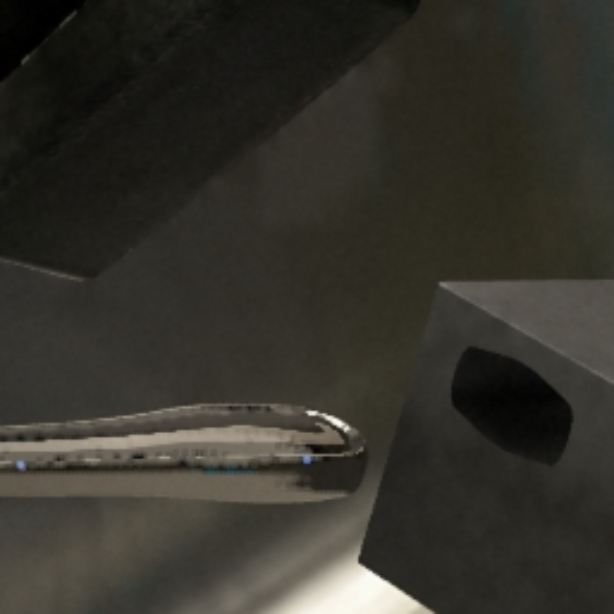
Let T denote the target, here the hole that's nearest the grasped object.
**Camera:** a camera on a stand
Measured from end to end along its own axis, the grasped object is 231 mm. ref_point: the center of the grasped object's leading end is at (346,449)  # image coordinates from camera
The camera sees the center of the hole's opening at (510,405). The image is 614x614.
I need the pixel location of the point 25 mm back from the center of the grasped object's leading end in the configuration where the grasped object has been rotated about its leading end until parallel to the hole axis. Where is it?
(218,456)
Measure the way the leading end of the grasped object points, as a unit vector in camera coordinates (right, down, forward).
[0.68, 0.02, 0.73]
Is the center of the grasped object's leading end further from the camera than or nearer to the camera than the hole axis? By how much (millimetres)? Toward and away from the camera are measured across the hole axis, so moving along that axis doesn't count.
Further, 14.0 mm
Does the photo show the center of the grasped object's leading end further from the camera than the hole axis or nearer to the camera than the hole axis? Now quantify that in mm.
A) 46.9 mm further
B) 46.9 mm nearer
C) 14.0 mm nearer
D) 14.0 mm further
D
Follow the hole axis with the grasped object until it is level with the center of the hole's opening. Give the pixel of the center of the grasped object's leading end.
(443,443)
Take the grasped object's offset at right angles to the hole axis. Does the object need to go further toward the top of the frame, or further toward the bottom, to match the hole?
Further toward the top
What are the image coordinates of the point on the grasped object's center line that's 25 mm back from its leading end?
(219,453)
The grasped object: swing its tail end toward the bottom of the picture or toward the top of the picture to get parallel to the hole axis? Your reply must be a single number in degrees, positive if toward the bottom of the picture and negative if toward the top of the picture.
1
